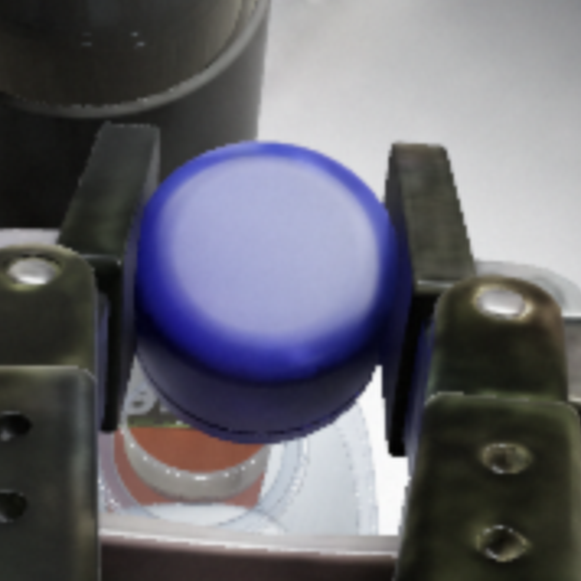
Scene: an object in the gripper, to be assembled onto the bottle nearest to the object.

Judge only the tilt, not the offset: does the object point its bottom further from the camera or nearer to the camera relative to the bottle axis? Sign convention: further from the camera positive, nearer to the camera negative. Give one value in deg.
1
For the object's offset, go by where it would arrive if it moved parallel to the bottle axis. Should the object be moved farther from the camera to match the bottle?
No
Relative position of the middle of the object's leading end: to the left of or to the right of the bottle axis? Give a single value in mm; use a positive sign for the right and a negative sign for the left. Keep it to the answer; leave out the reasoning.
6
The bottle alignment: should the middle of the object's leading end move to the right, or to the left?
left
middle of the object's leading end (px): [258, 327]
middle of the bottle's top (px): [201, 397]
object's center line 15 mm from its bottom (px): [263, 275]
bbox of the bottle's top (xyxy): [108, 313, 295, 485]
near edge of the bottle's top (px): [189, 485]
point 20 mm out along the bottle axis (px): [205, 338]
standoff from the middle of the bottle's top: 17 mm
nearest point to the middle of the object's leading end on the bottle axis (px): [205, 347]
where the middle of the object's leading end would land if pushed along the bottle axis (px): [250, 378]
